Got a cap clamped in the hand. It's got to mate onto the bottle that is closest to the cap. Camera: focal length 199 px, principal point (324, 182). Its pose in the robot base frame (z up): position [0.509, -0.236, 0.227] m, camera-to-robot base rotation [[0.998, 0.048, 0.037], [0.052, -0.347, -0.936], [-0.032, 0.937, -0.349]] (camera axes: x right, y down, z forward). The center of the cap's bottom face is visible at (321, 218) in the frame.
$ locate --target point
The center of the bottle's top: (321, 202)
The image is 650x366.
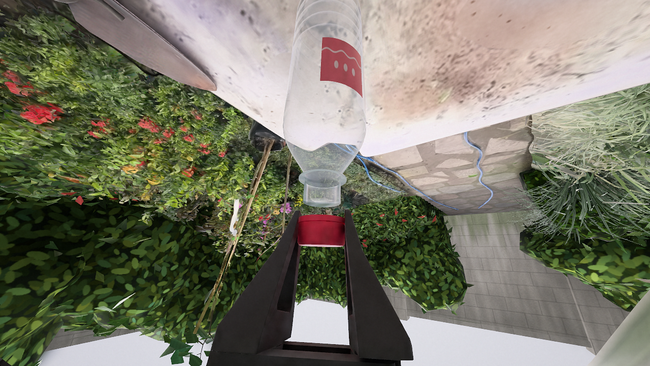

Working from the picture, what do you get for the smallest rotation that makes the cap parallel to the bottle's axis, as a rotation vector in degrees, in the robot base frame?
[-1, 0, 0]

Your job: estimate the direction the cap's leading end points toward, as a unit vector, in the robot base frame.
[-0.01, 0.02, -1.00]

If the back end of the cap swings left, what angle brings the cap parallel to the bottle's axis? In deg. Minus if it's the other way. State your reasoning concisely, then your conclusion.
Leading end at (321, 218)
10 mm back along its center line: (321, 233)
If it were straight, that would be at (321, 233)
The difference has a component of 0.1 px right
At about 1.48 px/mm, that's 0.1 / 1.48 = 0.1 mm
Its back end leans asin(0.1 / 10) = 1° that way, so its leading end points left
=> 1

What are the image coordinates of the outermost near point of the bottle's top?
(321, 197)

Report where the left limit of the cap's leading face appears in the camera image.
(298, 218)

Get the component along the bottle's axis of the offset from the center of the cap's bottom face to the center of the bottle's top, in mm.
8.8 mm

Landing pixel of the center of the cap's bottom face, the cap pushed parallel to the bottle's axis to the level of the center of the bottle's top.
(322, 206)
